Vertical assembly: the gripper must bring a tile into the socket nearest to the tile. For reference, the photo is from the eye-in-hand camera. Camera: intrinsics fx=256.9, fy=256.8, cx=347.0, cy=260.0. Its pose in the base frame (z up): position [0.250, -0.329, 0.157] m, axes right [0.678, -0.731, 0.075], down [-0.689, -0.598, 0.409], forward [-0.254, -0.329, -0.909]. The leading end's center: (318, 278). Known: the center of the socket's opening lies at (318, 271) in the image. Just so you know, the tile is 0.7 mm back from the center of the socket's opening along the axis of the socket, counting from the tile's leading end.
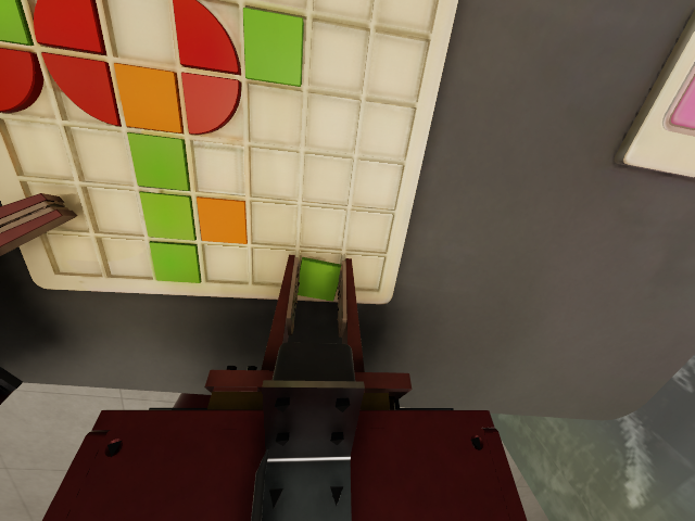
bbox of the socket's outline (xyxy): [297, 250, 341, 290]
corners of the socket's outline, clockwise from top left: (299, 250), (341, 254), (337, 290), (297, 287)
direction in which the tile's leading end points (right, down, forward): [-0.07, -0.43, 0.90]
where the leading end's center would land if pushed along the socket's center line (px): (318, 277)
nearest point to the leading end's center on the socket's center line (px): (318, 271)

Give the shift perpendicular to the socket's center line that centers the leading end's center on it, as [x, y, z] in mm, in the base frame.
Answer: [4.0, 3.0, 0.0]

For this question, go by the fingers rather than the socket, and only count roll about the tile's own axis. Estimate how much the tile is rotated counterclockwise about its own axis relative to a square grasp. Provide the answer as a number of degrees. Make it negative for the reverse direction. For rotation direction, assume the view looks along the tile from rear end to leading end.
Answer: -8.2

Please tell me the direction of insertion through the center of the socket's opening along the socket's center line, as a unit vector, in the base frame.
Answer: [0.00, 0.00, -1.00]

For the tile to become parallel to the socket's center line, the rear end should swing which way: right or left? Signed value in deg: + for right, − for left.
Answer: 0.2

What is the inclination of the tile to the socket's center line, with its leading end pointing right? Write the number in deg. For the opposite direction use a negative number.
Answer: 0.2

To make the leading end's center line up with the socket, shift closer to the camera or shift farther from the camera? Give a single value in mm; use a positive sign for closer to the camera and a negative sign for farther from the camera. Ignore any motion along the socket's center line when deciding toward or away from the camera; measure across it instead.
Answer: 4.9

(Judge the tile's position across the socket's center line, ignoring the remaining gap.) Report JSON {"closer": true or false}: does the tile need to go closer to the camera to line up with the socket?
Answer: {"closer": true}

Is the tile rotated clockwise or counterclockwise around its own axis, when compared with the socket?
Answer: clockwise

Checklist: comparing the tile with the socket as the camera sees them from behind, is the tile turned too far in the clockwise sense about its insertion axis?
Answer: Yes

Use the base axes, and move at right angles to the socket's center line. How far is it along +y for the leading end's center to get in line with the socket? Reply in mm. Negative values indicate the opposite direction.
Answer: 3.0

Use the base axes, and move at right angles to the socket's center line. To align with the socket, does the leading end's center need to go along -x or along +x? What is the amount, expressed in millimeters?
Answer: 4.0 mm +x

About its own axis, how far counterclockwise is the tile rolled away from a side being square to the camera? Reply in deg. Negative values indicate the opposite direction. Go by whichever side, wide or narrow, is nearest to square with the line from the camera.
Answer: -8.4
